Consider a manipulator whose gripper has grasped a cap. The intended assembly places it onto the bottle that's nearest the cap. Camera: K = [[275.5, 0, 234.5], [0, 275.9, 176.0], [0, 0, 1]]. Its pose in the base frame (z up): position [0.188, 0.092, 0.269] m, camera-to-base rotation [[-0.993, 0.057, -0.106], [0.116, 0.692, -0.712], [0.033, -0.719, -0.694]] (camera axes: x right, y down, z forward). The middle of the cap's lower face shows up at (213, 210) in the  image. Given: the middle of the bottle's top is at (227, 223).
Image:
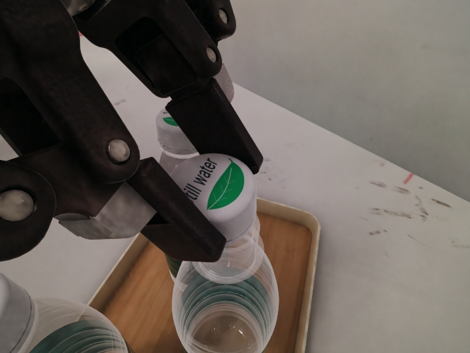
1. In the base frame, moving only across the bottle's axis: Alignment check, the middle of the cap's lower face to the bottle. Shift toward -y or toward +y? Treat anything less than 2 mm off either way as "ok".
+y

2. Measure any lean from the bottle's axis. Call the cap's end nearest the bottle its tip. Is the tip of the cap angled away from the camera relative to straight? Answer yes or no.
yes

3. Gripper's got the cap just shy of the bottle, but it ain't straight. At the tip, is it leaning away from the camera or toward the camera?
Away

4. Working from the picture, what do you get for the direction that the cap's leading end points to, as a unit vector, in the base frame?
[-0.06, -0.06, -1.00]

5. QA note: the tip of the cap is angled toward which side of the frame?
Right

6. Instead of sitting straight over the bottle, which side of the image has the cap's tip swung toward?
Right

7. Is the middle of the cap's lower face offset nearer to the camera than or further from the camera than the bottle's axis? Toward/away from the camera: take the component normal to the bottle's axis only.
further

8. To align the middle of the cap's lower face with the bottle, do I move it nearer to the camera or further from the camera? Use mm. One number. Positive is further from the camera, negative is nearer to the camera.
-2.5

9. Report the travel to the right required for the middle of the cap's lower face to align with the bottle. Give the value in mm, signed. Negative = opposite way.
+5.4

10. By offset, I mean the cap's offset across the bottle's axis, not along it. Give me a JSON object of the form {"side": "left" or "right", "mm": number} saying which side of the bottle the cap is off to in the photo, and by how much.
{"side": "left", "mm": 5.4}

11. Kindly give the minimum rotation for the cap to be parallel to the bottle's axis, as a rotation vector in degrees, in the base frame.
[3, -3, 0]

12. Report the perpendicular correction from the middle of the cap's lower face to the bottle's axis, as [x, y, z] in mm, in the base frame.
[-5.2, 2.9, 0.0]

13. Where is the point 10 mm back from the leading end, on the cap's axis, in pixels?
(211, 194)

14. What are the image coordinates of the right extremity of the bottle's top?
(260, 223)

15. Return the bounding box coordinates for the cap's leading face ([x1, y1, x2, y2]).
[171, 178, 256, 249]

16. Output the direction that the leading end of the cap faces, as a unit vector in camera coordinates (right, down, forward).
[0.02, 0.67, 0.74]

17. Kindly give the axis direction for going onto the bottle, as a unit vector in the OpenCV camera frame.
[-0.03, 0.72, 0.69]

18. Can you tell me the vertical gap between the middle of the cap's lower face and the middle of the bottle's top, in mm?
5.2

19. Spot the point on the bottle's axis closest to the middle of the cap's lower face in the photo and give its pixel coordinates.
(227, 215)

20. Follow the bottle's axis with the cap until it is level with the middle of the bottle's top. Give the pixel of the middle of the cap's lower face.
(214, 218)

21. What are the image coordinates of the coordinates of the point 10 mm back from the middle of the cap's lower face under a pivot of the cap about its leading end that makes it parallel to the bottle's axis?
(213, 192)
